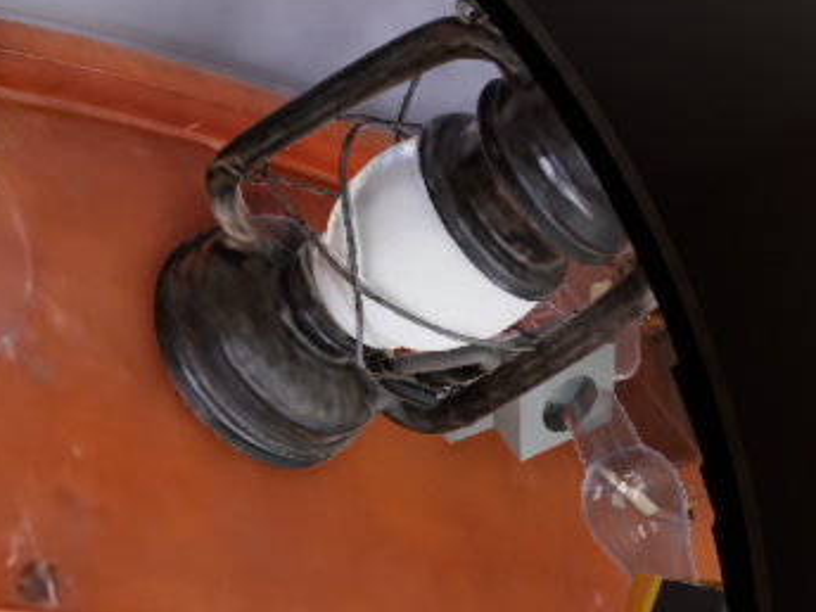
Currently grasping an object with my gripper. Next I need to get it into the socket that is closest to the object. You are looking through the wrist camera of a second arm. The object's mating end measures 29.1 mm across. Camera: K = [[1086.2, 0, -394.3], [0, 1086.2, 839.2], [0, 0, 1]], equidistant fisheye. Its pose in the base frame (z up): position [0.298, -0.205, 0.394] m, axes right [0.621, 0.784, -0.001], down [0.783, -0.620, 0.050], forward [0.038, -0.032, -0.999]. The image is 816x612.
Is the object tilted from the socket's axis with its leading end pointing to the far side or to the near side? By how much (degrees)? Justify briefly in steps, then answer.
If it were straight, the object would be seen about 58° from end-on
It's seen about 64° from end-on
Its rear end leans 64 - 58 = 6° to the far side, so its leading end points to the near side
Answer: 6° to the near side

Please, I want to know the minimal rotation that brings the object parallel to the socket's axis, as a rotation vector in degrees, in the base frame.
[-8, -12, 0]

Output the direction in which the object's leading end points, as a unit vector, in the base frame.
[-0.78, 0.54, -0.32]

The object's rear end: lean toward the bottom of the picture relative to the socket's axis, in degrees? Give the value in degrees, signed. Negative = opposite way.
13

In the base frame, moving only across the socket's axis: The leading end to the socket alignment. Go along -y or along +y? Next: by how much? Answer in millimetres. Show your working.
Move toward the bottom of the picture ≈ 7.0 mm, along [0.18, -0.61, -0.77]
Move to the far side ≈ 0.9 mm, along [0.70, 0.63, -0.33]
y: 7.0 × -0.61 + 0.9 × 0.63 = -3.7 mm
Answer: 3.7 mm -y

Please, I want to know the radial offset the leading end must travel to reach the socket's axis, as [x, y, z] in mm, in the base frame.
[1.9, -3.7, -5.7]
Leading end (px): [588, 405]
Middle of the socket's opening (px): [570, 404]
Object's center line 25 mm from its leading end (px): [612, 454]
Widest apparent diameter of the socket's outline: 67 px
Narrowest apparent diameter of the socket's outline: 41 px
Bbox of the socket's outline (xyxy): [542, 375, 597, 431]
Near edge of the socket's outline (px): [556, 388]
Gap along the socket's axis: 7.4 mm
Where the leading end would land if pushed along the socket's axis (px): [579, 393]
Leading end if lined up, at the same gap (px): [579, 415]
